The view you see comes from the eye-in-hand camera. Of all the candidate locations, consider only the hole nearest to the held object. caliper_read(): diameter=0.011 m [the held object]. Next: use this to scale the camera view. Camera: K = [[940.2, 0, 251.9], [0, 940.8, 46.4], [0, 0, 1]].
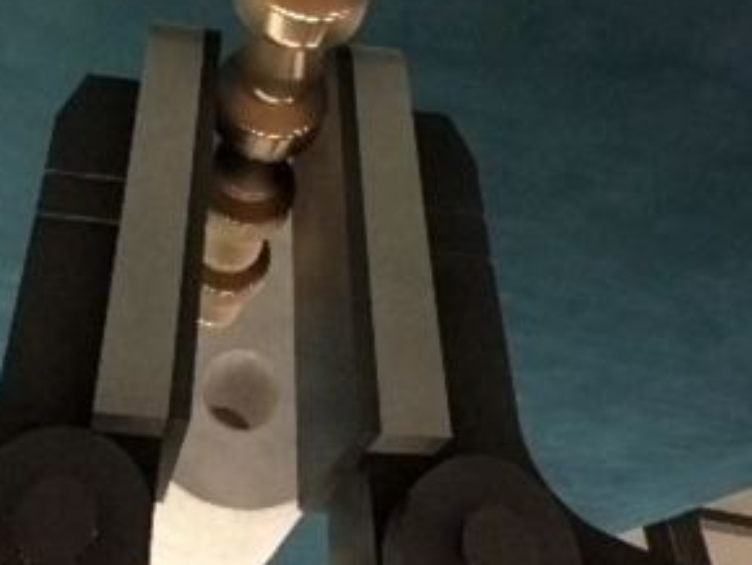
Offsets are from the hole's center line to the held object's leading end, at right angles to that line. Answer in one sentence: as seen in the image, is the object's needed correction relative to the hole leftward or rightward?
Its needed correction is rightward.
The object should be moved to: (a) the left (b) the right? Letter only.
b
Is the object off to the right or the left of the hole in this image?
The left
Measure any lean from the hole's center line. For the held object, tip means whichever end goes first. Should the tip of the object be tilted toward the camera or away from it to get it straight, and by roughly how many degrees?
Toward the camera, 3.2°
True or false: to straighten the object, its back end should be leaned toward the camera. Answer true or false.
false
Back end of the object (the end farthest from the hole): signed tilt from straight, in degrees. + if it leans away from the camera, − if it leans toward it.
-3.2°
